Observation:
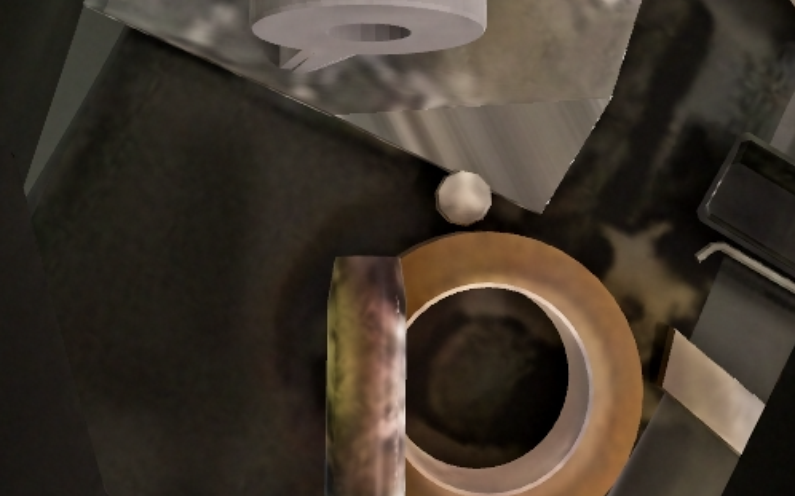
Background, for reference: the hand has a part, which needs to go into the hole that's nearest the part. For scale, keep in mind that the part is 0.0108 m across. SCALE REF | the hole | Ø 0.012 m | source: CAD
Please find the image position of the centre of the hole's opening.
(368, 32)
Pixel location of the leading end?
(367, 257)
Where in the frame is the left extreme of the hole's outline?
(325, 32)
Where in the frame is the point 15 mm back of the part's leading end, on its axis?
(366, 368)
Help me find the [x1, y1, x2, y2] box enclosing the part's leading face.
[334, 255, 401, 259]
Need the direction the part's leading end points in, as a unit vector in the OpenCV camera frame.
[0.01, -0.99, 0.17]
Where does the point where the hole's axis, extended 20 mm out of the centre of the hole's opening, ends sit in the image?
(368, 176)
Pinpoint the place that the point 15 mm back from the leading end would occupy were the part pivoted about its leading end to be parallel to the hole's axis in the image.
(367, 367)
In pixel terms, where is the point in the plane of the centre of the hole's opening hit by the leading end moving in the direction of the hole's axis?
(368, 36)
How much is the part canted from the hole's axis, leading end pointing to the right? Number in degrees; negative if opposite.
1
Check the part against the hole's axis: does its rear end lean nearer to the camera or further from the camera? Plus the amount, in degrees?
5° nearer
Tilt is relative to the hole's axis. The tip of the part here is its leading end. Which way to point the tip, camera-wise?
Toward the camera.
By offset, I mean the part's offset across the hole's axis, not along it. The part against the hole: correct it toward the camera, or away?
toward the camera
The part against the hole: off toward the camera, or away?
away
